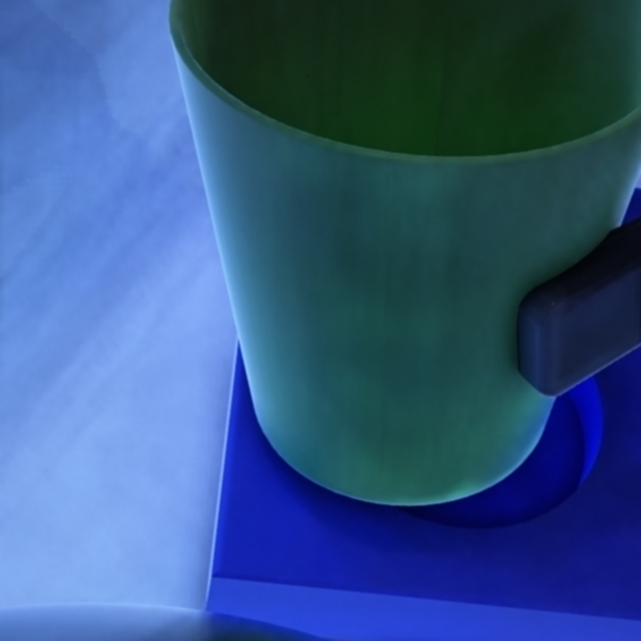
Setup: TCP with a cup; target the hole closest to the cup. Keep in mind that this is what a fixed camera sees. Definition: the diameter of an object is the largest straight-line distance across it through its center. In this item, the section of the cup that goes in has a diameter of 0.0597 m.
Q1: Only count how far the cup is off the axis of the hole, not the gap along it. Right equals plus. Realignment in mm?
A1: 11.1 mm

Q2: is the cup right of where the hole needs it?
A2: no

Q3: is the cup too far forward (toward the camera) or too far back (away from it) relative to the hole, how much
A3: too far forward, 12.9 mm

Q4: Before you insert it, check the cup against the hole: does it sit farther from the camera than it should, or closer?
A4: Closer

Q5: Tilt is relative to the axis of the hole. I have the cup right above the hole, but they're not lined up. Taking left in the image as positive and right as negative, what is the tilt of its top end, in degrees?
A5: 11°

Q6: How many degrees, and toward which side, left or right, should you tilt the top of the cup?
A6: 11 degrees, right

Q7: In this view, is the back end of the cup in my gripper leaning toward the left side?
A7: Yes

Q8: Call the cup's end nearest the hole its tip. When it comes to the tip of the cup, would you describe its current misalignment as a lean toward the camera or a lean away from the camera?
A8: Toward

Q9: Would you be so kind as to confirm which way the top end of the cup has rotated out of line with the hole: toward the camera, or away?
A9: Away
